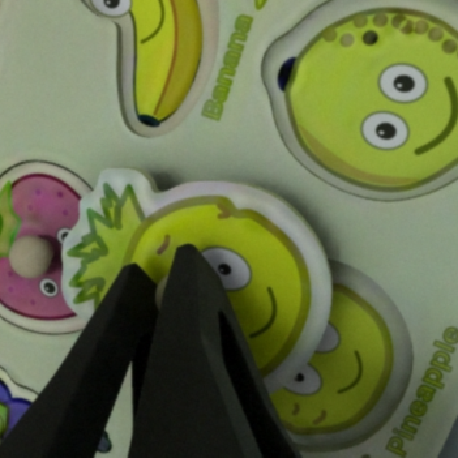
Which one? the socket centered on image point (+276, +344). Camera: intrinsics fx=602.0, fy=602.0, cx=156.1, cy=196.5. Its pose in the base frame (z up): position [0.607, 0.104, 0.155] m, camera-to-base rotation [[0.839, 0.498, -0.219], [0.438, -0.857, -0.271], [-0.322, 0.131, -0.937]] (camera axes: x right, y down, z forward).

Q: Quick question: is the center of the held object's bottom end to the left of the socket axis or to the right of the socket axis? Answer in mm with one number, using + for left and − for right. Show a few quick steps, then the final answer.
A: Leading end at (189, 277), socket at (276, 344)
Gap along the axis ≈ 18.7 mm
Pushed straight in, it lands at (208, 259)
Its miss has a component of 69.2 px left
Scale that way ≈ 3.79 px/mm
Offset = 69.2 / 3.79 = 18.3 mm
Final answer: 18.3
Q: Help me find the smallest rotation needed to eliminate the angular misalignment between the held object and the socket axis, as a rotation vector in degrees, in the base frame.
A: [0, 0, 0]
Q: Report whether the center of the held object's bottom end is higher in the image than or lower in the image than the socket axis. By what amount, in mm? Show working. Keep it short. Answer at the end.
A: Leading end at (189, 277), socket at (276, 344)
Gap along the axis ≈ 18.7 mm
Pushed straight in, it lands at (208, 259)
Its miss has a component of 77.3 px toward the top of the picture
Scale that way ≈ 3.67 px/mm
Offset = 77.3 / 3.67 = 21.1 mm
Final answer: higher, 21.1 mm
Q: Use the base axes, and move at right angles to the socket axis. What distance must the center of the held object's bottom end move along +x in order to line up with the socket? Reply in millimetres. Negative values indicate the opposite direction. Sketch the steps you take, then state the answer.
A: Move right ≈ 18.3 mm, along [0.89, 0.46, 0.00]
Move toward the bottom of the picture ≈ 21.1 mm, along [0.46, -0.89, 0.00]
x: 18.3 × 0.89 + 21.1 × 0.46 = 26.0 mm
Final answer: 26.0
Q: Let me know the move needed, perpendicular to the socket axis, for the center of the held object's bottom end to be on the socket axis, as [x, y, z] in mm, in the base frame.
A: [26.0, -10.2, 0.0]
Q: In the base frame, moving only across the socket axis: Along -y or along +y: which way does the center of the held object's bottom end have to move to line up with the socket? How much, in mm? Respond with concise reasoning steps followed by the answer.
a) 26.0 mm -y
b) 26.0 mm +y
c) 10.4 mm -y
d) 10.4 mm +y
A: Move right ≈ 18.3 mm, along [0.89, 0.46, 0.00]
Move toward the bottom of the picture ≈ 21.1 mm, along [0.46, -0.89, 0.00]
y: 18.3 × 0.46 + 21.1 × -0.89 = -10.4 mm
Final answer: c
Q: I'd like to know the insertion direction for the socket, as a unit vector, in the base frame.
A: [0.00, 0.00, -1.00]
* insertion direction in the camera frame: [0.32, -0.13, 0.94]
